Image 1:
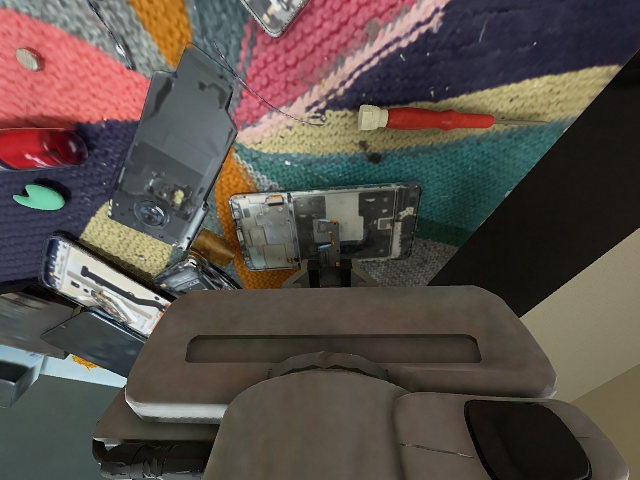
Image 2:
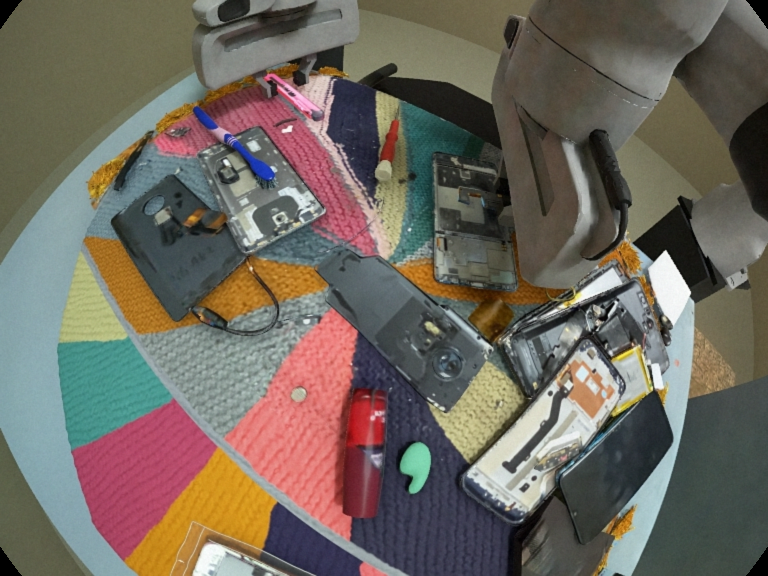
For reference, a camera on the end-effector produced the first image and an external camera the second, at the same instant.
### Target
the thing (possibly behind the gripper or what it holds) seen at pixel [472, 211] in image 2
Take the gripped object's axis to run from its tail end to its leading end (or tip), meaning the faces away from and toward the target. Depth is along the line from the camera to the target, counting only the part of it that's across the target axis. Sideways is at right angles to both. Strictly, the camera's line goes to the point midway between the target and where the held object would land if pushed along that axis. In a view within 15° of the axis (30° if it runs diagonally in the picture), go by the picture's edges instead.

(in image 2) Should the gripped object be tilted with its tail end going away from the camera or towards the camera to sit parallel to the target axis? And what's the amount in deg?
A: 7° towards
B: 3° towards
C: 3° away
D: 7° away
C
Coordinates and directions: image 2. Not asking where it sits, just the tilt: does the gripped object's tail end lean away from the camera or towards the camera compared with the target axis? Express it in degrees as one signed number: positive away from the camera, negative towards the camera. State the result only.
-3
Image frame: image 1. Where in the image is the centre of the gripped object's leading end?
(329, 255)
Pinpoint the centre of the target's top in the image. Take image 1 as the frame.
(327, 231)
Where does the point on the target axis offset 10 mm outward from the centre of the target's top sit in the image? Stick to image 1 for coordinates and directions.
(327, 237)
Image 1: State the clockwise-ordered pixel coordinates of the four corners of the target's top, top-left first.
(226, 194), (424, 182), (411, 261), (246, 271)
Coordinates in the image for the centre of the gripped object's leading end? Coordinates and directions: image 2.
(492, 201)
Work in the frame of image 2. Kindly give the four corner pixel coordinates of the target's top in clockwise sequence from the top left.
(431, 149), (498, 163), (519, 292), (433, 281)
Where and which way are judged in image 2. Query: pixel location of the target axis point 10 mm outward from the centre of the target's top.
(476, 205)
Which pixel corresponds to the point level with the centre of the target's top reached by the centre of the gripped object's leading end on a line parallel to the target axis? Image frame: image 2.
(485, 213)
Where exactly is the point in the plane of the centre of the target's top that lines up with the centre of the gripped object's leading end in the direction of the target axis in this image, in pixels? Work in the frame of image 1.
(328, 243)
